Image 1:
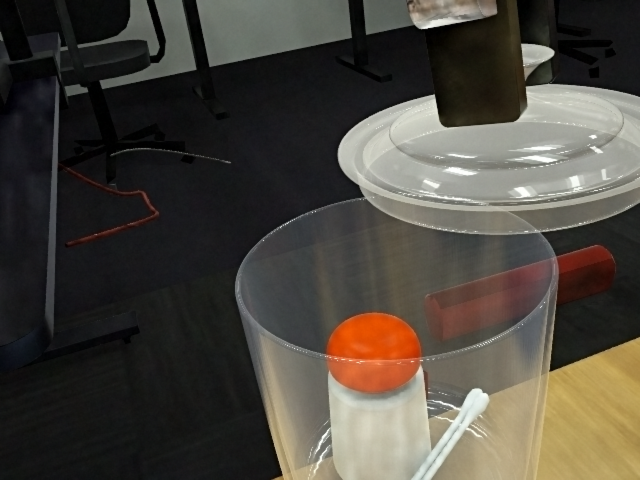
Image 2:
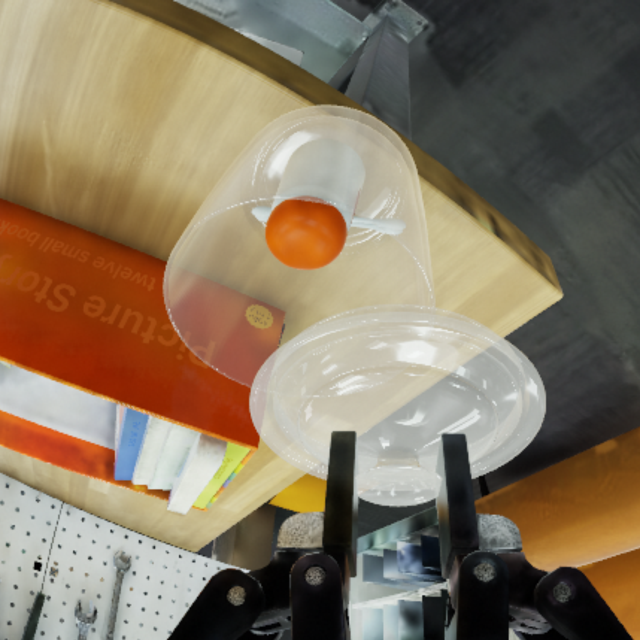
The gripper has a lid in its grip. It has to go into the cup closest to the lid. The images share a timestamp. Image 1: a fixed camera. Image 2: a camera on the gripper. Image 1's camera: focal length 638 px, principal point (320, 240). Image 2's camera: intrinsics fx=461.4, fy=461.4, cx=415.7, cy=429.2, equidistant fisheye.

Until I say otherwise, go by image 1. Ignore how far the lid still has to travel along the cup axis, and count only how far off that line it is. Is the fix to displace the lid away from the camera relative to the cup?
No
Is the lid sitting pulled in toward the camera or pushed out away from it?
Pushed out away from the camera, 23.1 mm.
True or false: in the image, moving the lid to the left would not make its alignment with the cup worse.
True
